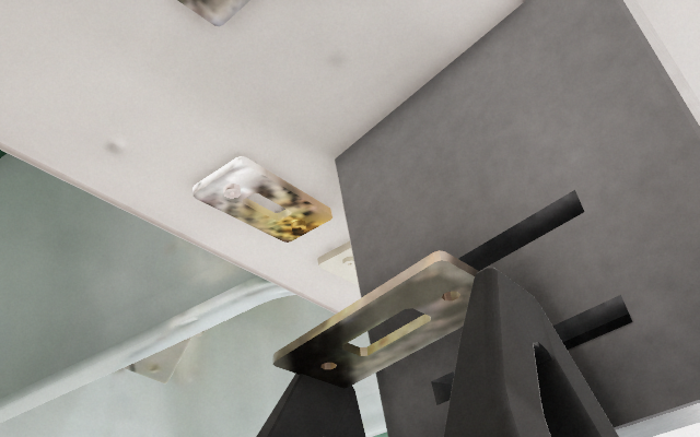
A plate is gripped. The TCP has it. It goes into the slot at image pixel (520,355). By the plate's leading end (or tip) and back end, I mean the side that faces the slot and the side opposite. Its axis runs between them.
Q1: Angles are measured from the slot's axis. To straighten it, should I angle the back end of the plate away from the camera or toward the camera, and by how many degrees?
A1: Toward the camera, 3.6 degrees
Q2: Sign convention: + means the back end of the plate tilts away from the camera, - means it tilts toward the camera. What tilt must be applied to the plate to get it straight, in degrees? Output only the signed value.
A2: -3.6
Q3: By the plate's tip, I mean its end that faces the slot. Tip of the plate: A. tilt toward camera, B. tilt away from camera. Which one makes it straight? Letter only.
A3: B
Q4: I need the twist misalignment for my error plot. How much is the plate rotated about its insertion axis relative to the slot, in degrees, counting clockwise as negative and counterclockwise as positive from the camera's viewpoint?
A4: 2.0°
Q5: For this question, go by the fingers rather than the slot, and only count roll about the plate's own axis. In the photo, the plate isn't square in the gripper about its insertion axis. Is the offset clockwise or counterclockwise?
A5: Counterclockwise
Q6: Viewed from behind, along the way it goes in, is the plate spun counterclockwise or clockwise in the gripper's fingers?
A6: counterclockwise
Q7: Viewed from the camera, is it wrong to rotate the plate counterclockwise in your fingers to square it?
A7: Yes
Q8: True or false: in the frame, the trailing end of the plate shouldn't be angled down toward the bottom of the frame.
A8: False
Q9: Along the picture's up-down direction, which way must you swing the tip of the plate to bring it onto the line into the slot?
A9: Upward
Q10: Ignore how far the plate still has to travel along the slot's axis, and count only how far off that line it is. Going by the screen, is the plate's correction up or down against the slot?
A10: The correction is up on the screen.
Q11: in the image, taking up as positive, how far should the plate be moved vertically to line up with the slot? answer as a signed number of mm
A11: +2 mm
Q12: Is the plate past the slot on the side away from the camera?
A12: Yes
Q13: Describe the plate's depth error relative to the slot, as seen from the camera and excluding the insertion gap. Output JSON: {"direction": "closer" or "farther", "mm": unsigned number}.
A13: {"direction": "farther", "mm": 9}
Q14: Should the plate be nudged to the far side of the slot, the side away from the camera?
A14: No
